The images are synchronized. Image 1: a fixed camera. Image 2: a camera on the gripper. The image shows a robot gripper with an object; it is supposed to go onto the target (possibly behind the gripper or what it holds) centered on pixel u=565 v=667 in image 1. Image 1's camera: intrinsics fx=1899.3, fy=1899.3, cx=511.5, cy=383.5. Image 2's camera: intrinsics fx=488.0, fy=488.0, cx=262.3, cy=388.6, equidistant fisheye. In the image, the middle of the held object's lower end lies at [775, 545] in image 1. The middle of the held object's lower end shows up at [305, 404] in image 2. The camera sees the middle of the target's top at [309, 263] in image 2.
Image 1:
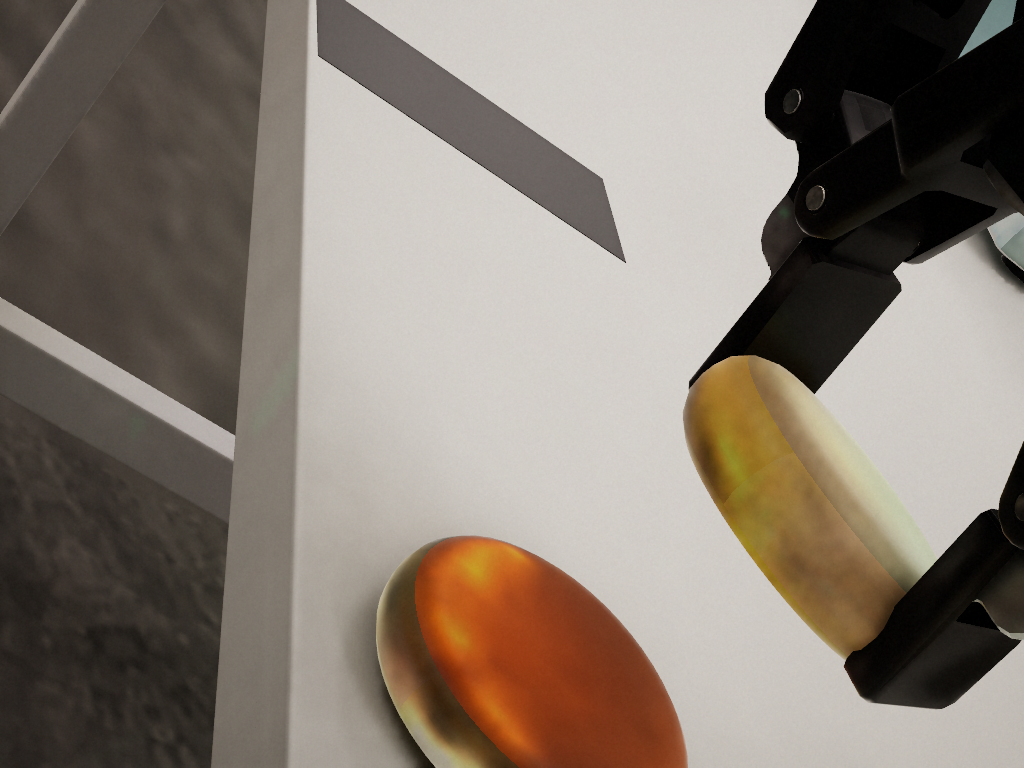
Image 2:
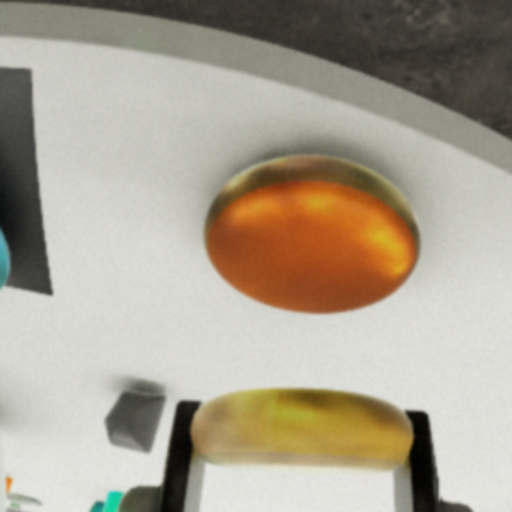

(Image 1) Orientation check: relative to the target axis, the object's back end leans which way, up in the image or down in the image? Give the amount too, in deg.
down, 7 deg
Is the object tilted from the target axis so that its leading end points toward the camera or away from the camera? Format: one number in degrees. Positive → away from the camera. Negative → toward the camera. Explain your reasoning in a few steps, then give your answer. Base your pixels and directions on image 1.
Leading end at [775, 545]
10 mm back along its center line: [821, 511]
If it were straight, that would be at [815, 507]
The difference has a component of 3.5 px away from the camera
At about 2.01 px/mm, that's 3.5 / 2.01 = 1.7 mm
Its back end leans asin(1.7 / 10) = 10° that way, so its leading end points toward the camera
So: -10
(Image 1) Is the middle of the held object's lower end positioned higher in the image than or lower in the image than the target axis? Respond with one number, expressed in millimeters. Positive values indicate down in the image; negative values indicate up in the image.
+9.6
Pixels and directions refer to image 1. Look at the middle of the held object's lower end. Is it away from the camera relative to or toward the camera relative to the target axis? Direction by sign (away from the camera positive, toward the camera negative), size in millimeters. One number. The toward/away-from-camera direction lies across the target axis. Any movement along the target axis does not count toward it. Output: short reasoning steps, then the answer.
Image 1: leading end at [775, 545], target at [565, 667]
Image 2: leading end at [305, 404], target at [309, 263]
Let g be the gap along the axis, d the offset away from image 1's camera, and s the offset downward in image 1
s ≈ 9.6 mm
In image 1 it looks 40.0 mm out along the axis: 0.88 g + 0.48 d - 0.01 s = 40.0
In image 2 it looks 0.2 mm across the axis (right is positive): 0.58 d - 0.82 s = 0.2
Solving: g = 38.0 mm, d = 13.9 mm
So: +13.9
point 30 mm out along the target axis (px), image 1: [680, 556]
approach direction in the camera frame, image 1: [-0.62, 0.67, 0.40]
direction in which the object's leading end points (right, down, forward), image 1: [-0.76, 0.60, 0.25]
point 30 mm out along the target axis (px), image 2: [307, 351]
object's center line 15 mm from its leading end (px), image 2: [303, 456]
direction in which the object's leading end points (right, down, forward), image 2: [0.06, -0.98, 0.21]
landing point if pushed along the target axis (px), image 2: [309, 296]
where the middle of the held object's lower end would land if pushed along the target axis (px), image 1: [630, 681]
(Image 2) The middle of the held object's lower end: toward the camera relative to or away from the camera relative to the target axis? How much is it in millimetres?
away, 17.0 mm
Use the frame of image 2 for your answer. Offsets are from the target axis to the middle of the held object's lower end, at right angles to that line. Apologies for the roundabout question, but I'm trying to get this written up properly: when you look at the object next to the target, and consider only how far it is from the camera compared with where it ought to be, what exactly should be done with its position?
Move it closer to the camera
